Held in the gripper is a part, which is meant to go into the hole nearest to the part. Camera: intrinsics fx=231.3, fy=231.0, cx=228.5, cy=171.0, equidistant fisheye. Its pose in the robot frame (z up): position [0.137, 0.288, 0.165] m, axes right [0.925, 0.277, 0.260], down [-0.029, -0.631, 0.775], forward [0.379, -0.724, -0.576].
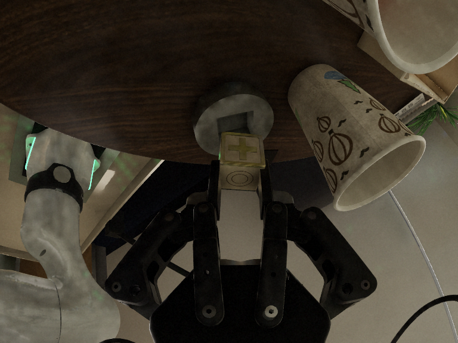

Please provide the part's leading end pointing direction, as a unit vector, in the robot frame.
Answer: [0.26, 0.09, -0.96]
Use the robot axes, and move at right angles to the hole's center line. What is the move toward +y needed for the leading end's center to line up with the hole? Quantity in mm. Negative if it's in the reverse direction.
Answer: -8
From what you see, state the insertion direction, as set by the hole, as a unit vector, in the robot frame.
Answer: [0.00, 0.00, -1.00]
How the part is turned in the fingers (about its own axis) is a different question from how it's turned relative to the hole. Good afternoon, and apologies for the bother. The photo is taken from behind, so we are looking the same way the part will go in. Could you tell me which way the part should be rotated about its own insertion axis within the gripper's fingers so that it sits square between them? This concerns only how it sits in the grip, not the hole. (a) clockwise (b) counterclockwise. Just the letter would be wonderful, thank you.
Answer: b
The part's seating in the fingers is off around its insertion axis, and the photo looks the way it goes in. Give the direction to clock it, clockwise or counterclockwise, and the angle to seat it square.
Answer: counterclockwise, 8°
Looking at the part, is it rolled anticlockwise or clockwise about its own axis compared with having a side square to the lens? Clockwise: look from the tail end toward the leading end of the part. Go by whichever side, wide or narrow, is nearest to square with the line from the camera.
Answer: Clockwise
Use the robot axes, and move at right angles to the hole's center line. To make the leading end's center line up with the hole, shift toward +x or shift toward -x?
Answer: +x
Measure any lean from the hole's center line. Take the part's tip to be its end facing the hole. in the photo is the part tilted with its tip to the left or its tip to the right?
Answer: right
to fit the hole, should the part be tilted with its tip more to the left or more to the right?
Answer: left
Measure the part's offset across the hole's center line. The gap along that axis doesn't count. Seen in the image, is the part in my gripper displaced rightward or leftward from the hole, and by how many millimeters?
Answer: Leftward, 3 mm
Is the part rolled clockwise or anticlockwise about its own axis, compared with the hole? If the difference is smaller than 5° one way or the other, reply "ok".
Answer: Clockwise
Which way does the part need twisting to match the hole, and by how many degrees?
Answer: Counterclockwise, 9°
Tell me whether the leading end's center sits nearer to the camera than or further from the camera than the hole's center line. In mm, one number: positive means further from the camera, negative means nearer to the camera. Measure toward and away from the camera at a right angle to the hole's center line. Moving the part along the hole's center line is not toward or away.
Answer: -12
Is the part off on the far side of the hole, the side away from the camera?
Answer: No
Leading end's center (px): (239,147)
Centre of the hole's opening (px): (235,128)
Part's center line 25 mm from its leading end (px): (239,174)
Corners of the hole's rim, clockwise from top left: (216,118), (253,110), (252,138), (219,145)
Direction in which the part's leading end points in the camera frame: [0.01, -0.81, 0.58]
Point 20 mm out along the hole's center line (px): (242,144)
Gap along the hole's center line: 31 mm
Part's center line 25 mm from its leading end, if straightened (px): (249,172)
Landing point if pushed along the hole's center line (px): (228,121)
